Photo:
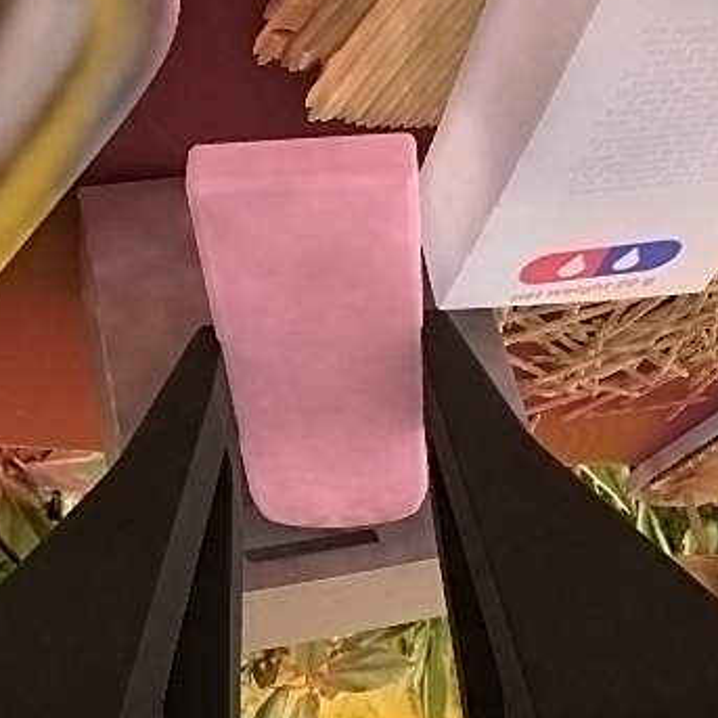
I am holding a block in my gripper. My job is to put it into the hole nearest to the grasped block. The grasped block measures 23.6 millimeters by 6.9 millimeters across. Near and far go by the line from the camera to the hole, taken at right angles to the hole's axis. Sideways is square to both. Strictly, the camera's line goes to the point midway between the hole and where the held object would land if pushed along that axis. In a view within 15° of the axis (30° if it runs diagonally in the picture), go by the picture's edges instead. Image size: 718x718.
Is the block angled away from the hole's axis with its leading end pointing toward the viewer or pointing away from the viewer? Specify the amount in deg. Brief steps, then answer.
Leading end at [343, 510]
50 mm back along its center line: [313, 267]
If it were straight, that would be at [417, 356]
The difference has a component of 48.1 px away from the viewer
At about 8.09 px/mm, that's 48.1 / 8.09 = 5.9 mm
Its back end leans asin(5.9 / 50) = 7° that way, so its leading end points toward the viewer
=> 7° toward
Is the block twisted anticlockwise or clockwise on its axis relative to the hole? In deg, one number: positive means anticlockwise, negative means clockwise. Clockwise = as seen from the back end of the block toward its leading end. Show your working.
Across its leading end, its midline runs from [285, 513] to [400, 507]
Matched to the hole, that would run from [287, 523] to [398, 496]
So it's rolled about 13° clockwise
=> -13
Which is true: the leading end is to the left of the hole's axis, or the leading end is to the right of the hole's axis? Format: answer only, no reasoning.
right
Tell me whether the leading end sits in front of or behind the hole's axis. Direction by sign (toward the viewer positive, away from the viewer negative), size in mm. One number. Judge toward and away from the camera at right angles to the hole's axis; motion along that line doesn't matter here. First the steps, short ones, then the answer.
Leading end at [343, 510], hole at [325, 522]
Gap along the axis ≈ 4.2 mm
Pushed straight in, it lands at [338, 519]
Its miss has a component of 8.4 px away from the viewer
Scale that way ≈ 6.56 px/mm
Offset = 8.4 / 6.56 = 1.3 mm
=> -1.3
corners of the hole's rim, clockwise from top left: [233, 509], [402, 482], [416, 534], [244, 564]
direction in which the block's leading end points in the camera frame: [0.05, 0.73, 0.68]
